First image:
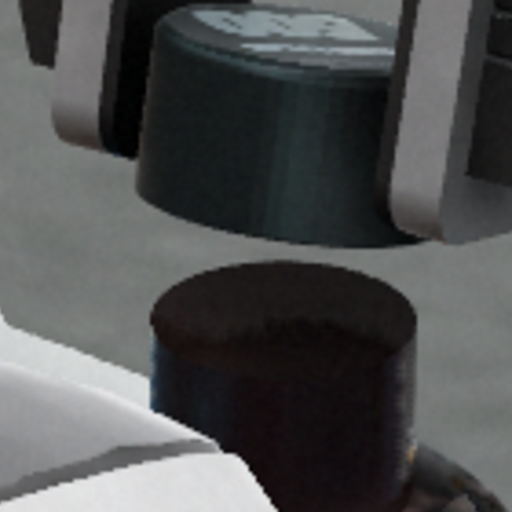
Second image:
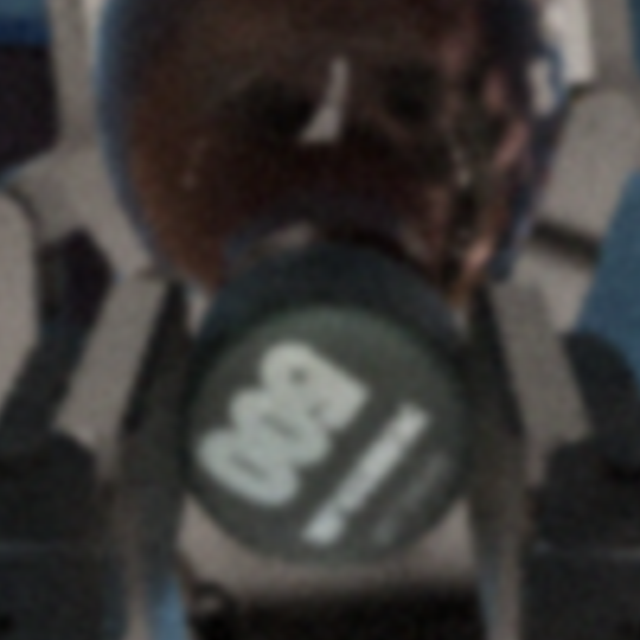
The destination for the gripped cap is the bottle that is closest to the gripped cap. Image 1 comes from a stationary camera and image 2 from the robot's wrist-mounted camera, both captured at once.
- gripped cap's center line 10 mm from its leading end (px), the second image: x=326, y=418
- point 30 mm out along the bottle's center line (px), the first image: x=287, y=11
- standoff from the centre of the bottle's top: 10.7 mm
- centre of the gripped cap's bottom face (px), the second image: x=327, y=375
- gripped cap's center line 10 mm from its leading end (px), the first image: x=304, y=99
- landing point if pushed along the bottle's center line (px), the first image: x=287, y=315
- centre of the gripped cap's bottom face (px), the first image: x=289, y=208
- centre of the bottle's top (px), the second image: x=328, y=317
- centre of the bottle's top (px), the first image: x=283, y=318
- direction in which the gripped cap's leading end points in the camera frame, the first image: [-0.13, 0.96, 0.24]
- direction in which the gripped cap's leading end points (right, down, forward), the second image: [0.02, -0.23, 0.97]
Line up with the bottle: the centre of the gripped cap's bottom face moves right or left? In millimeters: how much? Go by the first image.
0.4 mm left
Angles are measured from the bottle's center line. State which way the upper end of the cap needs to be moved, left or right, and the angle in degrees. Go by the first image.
Left, 6.9 degrees
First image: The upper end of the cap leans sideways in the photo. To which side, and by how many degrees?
Right, 6.9°
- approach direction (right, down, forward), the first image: [-0.01, 0.90, 0.44]
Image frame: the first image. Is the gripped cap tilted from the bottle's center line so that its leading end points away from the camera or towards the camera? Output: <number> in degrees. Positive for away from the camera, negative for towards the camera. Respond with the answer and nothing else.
-12.2
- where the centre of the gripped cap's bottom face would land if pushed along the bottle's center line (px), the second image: x=328, y=312
